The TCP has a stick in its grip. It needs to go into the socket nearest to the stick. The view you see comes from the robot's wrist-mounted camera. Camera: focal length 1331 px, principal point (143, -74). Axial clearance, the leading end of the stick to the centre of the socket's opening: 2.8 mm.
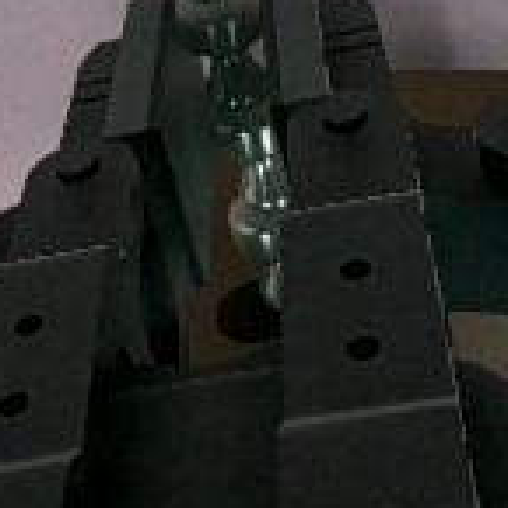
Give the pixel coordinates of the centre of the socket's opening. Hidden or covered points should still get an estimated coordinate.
(260, 309)
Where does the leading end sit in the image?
(294, 295)
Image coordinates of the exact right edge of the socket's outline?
(307, 296)
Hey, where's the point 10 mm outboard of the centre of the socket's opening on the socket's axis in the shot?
(244, 255)
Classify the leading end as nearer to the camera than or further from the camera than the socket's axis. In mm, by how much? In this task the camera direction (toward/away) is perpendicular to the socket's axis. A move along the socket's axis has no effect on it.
2 mm nearer
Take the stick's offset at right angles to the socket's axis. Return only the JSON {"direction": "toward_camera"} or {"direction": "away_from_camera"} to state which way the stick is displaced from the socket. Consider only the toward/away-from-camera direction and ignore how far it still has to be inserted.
{"direction": "toward_camera"}
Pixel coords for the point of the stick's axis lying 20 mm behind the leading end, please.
(263, 180)
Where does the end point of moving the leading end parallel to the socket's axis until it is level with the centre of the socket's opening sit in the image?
(298, 310)
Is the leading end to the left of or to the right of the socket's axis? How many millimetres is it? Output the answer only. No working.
5 mm right
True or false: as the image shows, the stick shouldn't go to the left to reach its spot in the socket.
False
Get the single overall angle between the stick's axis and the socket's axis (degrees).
1
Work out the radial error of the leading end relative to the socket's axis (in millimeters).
6
